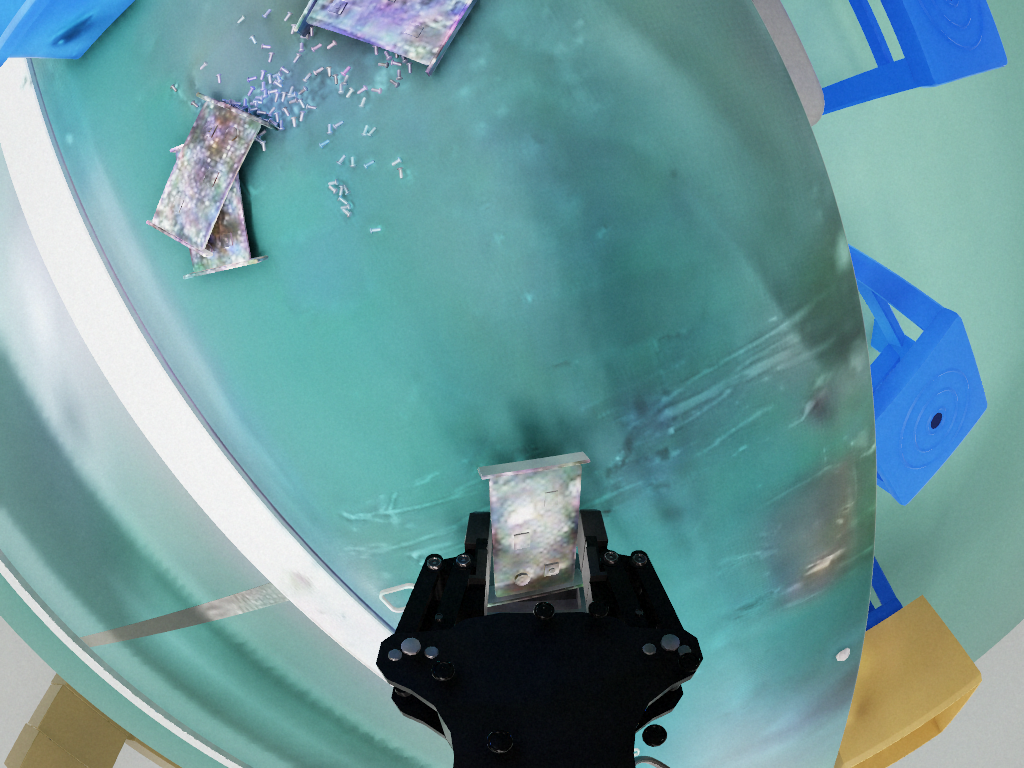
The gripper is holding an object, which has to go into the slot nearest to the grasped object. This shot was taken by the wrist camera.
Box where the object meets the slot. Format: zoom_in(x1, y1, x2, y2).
zoom_in(450, 410, 680, 640)
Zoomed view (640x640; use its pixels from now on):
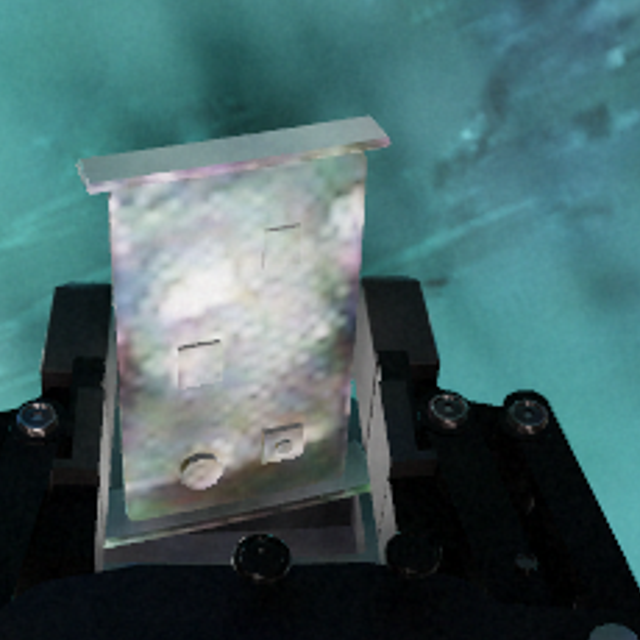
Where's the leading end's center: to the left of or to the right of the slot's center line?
right
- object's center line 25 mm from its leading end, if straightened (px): (230, 385)
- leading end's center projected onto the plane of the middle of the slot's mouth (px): (234, 535)
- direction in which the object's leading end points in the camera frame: [0.02, 0.94, 0.34]
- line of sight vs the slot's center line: 40°
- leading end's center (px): (233, 498)
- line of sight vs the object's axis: 44°
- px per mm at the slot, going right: 6.3
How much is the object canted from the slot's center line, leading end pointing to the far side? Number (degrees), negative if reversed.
-4
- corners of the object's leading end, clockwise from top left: (82, 501), (357, 445), (382, 490), (97, 551)
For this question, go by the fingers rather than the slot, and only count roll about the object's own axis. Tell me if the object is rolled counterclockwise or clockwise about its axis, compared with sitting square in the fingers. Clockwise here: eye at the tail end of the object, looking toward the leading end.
counterclockwise
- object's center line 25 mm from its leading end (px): (234, 377)
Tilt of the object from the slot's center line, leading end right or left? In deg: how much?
1° left
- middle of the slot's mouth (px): (210, 526)
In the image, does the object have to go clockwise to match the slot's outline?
Yes.
